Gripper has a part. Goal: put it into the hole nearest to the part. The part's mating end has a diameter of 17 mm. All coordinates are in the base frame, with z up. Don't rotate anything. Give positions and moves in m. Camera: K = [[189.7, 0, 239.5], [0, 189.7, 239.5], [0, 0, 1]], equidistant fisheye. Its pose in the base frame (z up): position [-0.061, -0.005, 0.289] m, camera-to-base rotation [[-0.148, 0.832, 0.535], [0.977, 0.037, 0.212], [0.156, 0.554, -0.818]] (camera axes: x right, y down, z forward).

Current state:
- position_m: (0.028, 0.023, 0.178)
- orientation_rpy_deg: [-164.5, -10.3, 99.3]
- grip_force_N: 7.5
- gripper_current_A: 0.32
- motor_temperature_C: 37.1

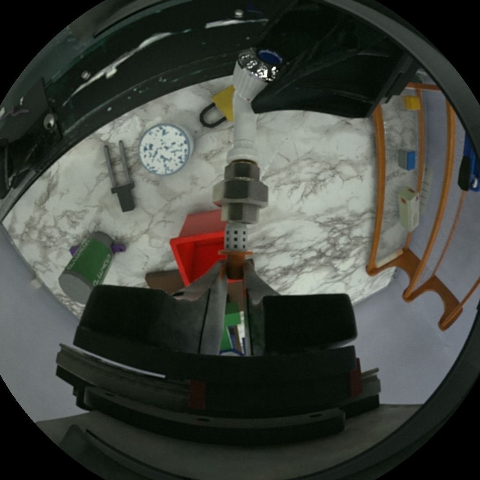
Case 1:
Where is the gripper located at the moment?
(0.028, 0.023, 0.178)
